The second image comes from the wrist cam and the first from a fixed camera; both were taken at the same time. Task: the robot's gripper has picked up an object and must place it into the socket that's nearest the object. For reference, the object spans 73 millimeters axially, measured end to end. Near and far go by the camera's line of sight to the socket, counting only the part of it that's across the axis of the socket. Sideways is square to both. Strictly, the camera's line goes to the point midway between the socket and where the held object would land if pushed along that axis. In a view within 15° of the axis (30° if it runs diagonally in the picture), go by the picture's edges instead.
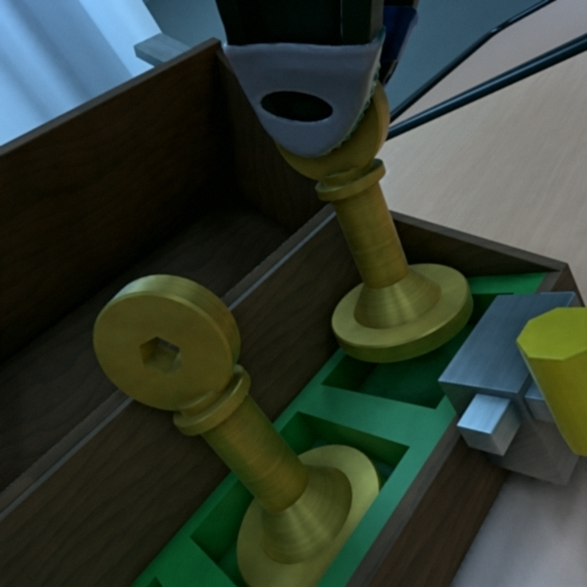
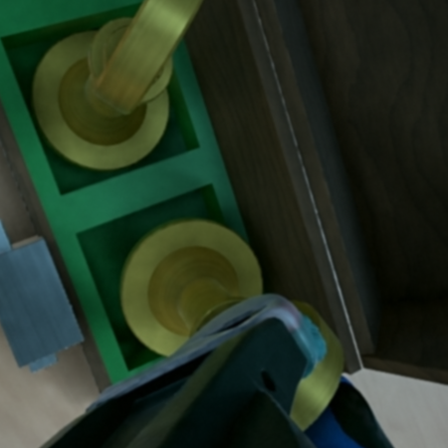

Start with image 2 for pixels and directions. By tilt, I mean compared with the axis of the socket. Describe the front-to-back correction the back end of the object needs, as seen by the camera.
Leaning away from the camera
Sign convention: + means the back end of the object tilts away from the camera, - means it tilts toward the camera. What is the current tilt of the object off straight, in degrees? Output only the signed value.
-4
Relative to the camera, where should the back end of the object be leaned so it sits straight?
Away from the camera
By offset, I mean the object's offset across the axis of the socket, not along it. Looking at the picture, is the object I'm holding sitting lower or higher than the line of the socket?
lower
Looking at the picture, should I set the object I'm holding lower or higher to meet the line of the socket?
higher
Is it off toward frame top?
No
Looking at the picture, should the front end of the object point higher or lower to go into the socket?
lower
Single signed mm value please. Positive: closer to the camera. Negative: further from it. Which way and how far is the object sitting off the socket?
-4.6
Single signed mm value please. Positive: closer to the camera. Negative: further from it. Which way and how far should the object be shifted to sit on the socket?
4.6
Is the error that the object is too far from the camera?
Yes
